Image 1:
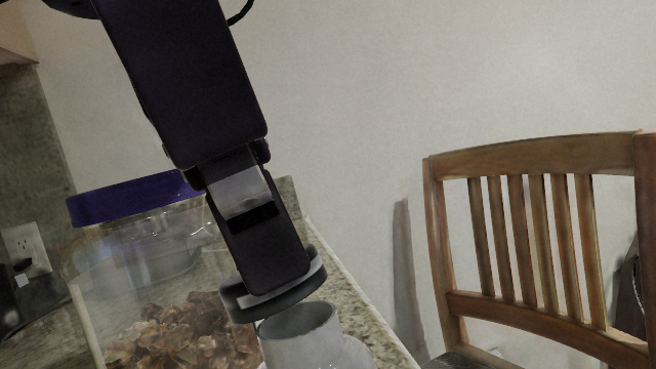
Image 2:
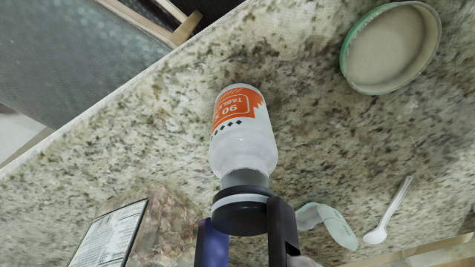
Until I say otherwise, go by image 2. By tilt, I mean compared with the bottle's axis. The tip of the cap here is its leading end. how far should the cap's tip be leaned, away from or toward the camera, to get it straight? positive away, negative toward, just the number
+10°
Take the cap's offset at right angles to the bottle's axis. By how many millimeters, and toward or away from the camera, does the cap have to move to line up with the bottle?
4.1 mm toward the camera.
